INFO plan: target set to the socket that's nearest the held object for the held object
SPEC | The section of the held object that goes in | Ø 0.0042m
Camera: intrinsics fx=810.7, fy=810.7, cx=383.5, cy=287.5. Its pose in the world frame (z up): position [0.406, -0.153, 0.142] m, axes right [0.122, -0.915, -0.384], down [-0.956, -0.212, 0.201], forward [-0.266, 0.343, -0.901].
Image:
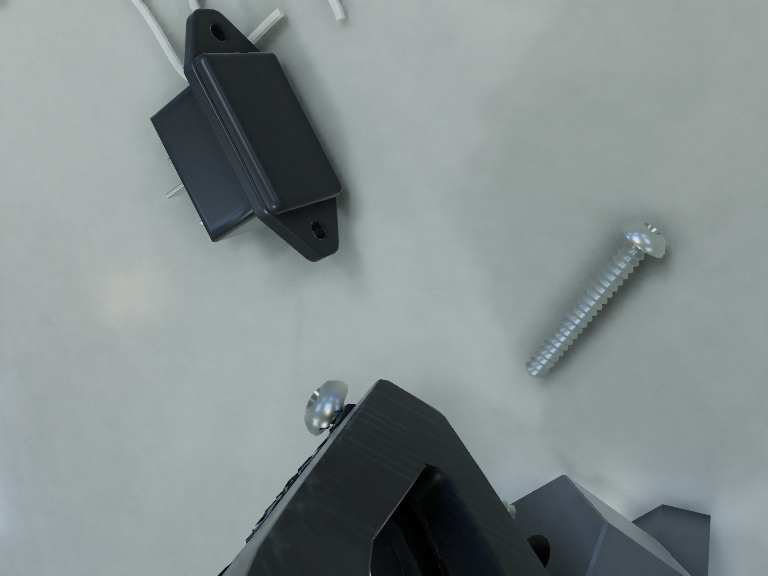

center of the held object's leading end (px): [511, 521]
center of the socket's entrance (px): [530, 558]
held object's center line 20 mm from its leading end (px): [397, 451]
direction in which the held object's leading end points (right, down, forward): [0.80, 0.54, 0.24]
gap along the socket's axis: 8.6 mm
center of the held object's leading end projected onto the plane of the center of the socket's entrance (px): [553, 550]
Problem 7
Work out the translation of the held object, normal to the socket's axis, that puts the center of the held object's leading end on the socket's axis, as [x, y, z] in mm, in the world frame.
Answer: [-3.1, 3.1, -1.0]
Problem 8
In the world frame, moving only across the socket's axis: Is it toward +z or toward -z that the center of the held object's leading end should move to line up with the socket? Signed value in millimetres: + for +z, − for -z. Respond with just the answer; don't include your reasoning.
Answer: -1.0
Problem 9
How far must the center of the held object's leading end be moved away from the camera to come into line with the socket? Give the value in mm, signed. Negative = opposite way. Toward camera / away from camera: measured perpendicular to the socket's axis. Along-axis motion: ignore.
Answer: 3.5
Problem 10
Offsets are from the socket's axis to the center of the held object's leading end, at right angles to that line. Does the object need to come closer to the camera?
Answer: No.
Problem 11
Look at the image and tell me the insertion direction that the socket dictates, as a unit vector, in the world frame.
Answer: [-0.54, -0.70, -0.47]
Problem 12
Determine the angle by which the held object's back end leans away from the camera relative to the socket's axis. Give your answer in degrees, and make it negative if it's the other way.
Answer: 5.3
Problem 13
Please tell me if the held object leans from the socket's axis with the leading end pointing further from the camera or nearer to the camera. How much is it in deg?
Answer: nearer, 5.3°
